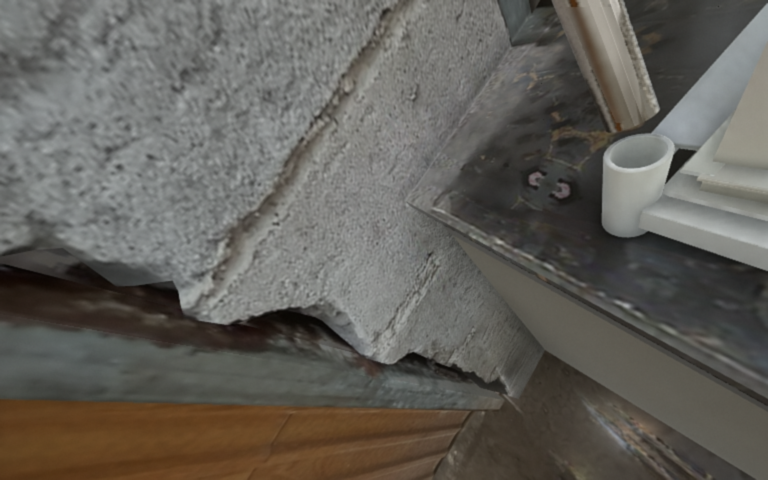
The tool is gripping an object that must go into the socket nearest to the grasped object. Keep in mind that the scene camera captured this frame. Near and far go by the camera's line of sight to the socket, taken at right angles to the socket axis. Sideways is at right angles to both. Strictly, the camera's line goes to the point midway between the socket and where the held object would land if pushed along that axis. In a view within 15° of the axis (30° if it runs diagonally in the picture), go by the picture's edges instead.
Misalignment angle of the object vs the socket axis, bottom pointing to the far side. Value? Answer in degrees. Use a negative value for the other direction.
-20
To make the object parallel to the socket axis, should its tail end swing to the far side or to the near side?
Near side
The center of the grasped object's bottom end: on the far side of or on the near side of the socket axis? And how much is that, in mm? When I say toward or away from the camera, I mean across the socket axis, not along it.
Far side, 8.3 mm
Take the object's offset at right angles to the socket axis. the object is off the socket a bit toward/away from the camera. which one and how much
away, 8.3 mm
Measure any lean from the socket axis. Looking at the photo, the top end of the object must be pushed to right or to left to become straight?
right
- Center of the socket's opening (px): (636, 151)
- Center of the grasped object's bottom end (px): (631, 119)
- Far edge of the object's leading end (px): (635, 110)
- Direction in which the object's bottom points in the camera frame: [0.61, 0.74, 0.28]
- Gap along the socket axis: 9.2 mm
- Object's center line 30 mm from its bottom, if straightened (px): (639, 43)
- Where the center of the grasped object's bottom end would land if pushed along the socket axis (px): (629, 137)
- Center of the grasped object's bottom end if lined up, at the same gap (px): (639, 134)
